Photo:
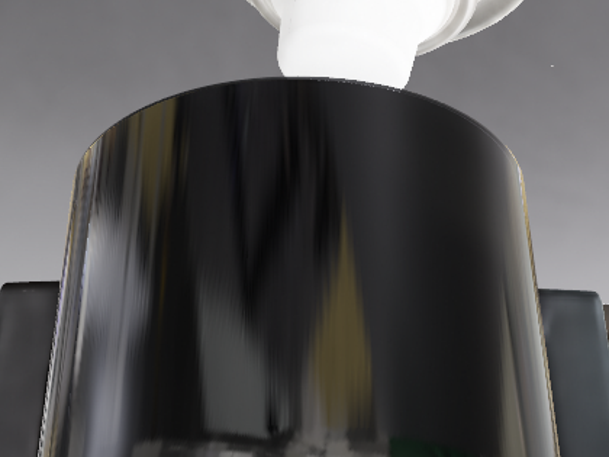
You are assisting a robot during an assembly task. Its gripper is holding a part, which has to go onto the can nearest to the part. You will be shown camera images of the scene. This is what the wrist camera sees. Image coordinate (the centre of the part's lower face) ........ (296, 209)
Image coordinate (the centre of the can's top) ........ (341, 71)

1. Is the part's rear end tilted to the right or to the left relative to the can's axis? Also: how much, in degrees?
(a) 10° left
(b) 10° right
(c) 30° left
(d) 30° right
b
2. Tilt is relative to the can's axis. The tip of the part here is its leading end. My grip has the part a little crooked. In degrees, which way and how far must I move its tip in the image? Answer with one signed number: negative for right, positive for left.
-10°
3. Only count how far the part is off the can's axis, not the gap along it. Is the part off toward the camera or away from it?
away
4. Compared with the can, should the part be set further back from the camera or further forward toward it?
Further forward
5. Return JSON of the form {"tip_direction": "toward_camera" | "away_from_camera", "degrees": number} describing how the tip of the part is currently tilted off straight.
{"tip_direction": "away_from_camera", "degrees": 3}
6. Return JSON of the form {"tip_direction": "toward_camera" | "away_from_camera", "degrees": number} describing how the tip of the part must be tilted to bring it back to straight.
{"tip_direction": "toward_camera", "degrees": 3}
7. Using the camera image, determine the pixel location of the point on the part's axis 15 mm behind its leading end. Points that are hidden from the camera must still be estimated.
(296, 327)
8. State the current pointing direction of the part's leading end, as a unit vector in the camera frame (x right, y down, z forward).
[0.02, -0.82, 0.58]
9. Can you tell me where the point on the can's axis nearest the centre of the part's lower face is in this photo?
(314, 210)
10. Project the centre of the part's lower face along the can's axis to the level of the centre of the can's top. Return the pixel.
(324, 71)
